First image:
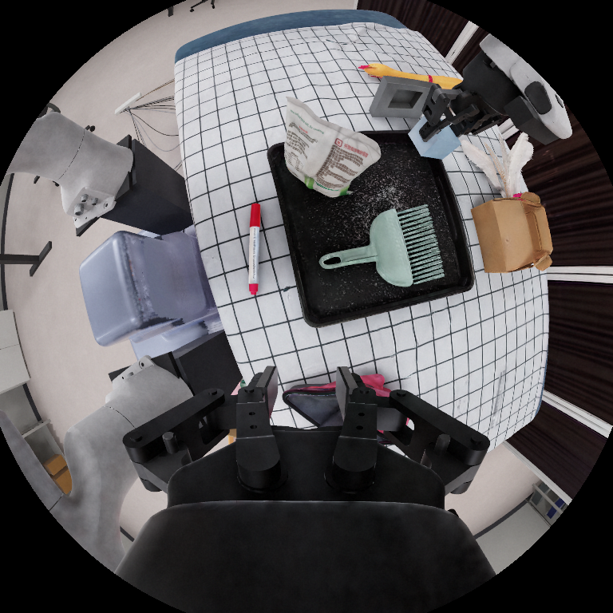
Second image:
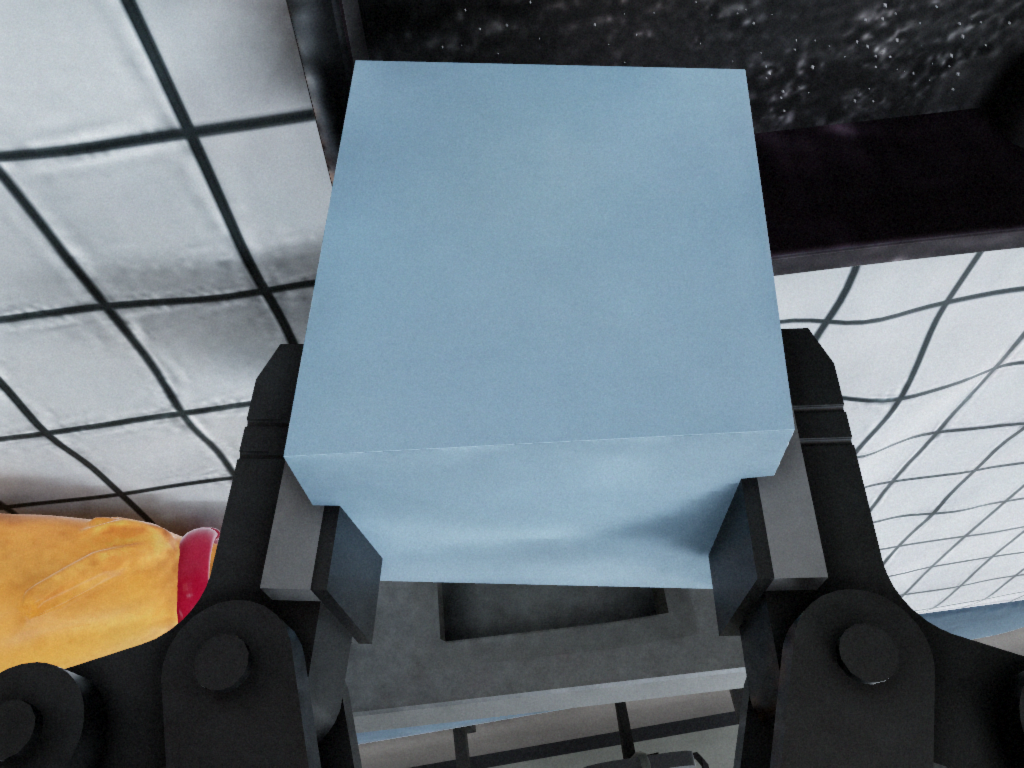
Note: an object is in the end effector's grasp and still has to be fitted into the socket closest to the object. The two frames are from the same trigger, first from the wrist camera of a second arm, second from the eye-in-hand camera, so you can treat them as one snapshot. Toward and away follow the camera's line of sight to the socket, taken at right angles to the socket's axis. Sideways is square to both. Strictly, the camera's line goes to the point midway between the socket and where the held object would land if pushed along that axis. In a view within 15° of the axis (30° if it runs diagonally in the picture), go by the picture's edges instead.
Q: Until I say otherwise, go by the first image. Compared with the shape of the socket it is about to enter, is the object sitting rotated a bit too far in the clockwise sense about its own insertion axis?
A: Yes
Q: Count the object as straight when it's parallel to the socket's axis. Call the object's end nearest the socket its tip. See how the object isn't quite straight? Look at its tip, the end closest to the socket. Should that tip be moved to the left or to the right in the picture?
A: Right
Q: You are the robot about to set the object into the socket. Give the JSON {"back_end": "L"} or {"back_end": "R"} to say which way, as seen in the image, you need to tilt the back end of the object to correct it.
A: {"back_end": "L"}
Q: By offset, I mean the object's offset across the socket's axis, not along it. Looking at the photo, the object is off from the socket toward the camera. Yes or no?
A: Yes
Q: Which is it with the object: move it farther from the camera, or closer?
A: Move it farther from the camera, 8.8 mm.
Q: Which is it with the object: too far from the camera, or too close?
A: Too close to the camera, 8.8 mm.
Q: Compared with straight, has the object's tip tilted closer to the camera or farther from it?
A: Farther from the camera.
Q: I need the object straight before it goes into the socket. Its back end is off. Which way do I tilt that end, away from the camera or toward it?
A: Away from the camera.
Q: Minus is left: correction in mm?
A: -11.5 mm
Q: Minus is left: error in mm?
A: 11.5 mm
